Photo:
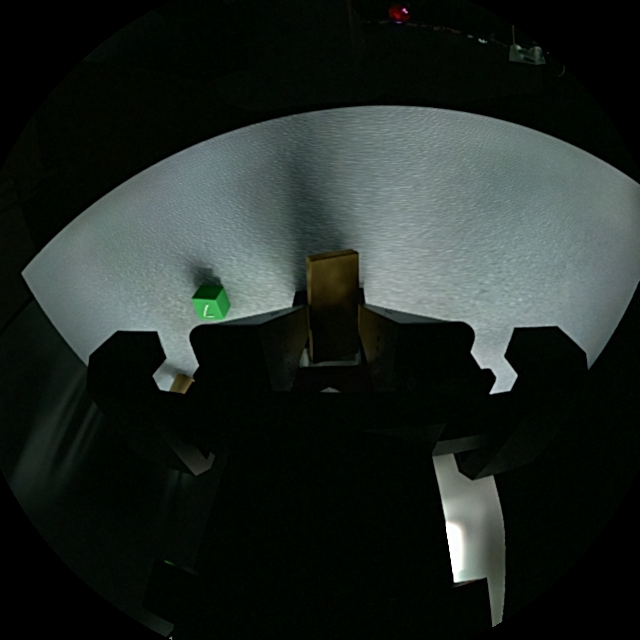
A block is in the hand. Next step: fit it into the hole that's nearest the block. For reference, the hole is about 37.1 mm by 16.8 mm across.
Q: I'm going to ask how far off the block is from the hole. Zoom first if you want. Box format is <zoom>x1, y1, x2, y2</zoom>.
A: <zoom>230, 250, 440, 460</zoom>
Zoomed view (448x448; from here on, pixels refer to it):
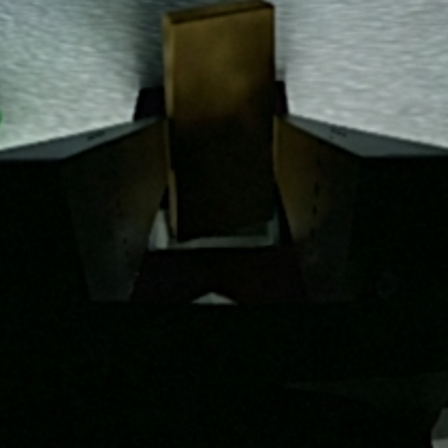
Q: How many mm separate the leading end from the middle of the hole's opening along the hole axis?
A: 4.7 mm
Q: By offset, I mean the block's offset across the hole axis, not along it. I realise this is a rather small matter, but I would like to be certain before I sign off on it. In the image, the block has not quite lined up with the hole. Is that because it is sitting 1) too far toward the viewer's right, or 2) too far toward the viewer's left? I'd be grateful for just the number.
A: 1
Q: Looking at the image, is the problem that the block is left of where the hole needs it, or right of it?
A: It's right of it.
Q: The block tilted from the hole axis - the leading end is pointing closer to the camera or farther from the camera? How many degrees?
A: closer, 12°
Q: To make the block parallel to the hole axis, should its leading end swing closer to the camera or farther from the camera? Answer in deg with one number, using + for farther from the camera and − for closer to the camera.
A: 12
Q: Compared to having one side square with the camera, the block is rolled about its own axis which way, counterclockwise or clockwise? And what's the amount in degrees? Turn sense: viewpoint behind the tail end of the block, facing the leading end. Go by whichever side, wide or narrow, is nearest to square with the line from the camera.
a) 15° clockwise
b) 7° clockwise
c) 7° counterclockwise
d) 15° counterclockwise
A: d
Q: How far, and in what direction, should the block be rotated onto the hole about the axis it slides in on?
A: 20 degrees clockwise
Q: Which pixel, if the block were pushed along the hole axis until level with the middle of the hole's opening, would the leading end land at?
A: [222, 232]
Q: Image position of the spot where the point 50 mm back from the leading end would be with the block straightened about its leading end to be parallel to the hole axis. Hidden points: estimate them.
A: [206, 91]
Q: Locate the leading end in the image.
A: [221, 223]
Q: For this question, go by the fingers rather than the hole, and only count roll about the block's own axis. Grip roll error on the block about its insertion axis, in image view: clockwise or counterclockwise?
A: counterclockwise
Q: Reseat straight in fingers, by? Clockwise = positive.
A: +19°
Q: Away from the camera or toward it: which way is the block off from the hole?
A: toward
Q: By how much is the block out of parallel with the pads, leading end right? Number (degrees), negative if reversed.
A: 2
